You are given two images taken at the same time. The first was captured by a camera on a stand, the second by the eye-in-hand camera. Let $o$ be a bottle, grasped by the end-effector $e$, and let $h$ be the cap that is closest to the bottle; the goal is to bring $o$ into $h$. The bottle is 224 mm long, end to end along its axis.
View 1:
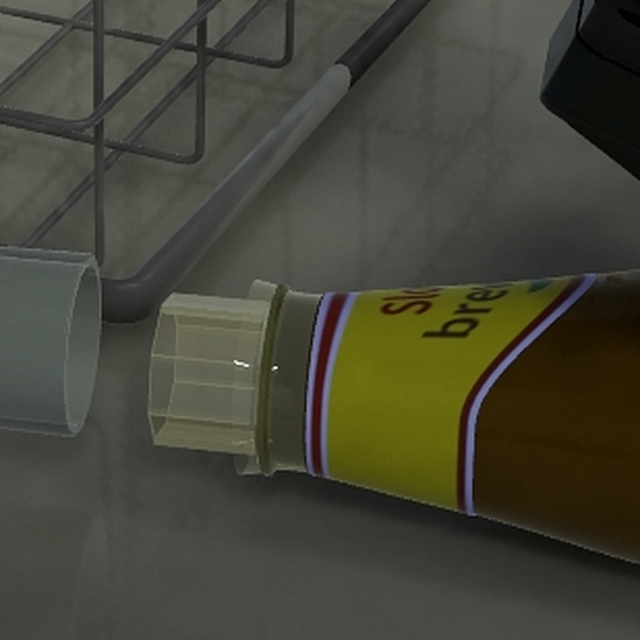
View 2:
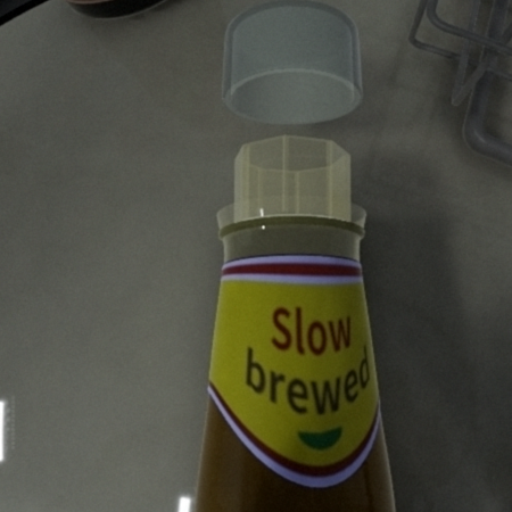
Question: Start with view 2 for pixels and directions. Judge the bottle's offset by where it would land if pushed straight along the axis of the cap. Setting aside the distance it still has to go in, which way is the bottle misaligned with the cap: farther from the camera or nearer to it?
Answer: Farther
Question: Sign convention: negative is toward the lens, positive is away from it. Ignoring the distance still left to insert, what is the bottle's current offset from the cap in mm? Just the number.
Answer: 2.9
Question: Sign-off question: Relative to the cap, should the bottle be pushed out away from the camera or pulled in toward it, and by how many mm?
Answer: In toward the camera, 2.9 mm
